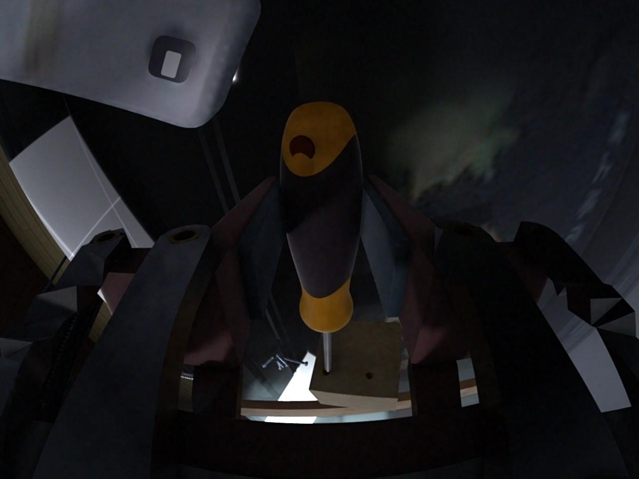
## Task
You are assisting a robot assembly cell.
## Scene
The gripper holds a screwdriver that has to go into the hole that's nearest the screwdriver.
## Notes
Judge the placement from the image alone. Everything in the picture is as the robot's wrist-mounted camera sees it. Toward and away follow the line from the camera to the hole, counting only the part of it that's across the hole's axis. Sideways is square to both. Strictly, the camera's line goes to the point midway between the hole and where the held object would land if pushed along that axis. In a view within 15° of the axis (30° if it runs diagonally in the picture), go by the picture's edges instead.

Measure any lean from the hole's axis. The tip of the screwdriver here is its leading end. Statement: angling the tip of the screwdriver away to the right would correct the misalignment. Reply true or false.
true
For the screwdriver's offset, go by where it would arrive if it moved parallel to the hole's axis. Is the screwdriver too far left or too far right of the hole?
right
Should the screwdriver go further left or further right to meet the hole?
left
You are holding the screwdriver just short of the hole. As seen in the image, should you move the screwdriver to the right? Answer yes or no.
No
